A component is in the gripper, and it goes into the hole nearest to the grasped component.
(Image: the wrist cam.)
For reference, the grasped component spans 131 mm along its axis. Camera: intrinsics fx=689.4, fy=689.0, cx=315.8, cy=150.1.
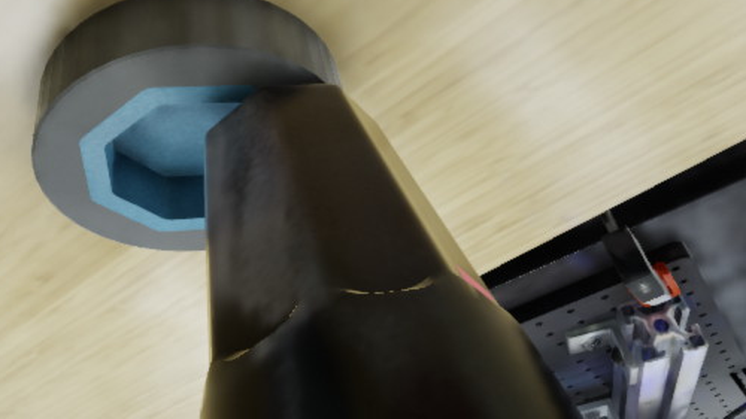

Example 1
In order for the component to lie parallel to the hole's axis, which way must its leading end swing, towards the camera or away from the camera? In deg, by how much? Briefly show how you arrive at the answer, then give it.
If it were straight, the component would be seen about 50° from end-on
It's seen about 41° from end-on
Its rear end leans 50 - 41 = 9° towards the camera, so its leading end points away from the camera
Answer: towards, 9°

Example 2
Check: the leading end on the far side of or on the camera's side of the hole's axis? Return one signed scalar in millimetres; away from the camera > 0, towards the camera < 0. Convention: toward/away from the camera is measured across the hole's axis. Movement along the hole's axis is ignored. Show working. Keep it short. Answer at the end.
Leading end at (290, 155), hole at (200, 166)
Gap along the axis ≈ 6.8 mm
Pushed straight in, it lands at (287, 137)
Its miss has a component of 17.8 px towards the camera
Scale that way ≈ 2.17 px/mm
Offset = 17.8 / 2.17 = 8.2 mm
Answer: -8.2

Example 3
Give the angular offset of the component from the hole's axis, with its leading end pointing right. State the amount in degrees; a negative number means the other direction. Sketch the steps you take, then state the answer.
Leading end at (290, 155)
50 mm back along its center line: (332, 287)
If it were straight, that would be at (318, 310)
The difference has a component of 14.2 px right
At about 4.15 px/mm, that's 14.2 / 4.15 = 3.4 mm
Its rear end leans asin(3.4 / 50) = 4° that way, so its leading end points left
Answer: -4

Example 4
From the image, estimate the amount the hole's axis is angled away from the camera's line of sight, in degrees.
50°

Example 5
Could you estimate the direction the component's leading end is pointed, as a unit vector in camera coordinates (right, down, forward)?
[-0.23, -0.62, 0.75]

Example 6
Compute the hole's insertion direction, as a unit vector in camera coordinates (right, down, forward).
[-0.16, -0.75, 0.64]
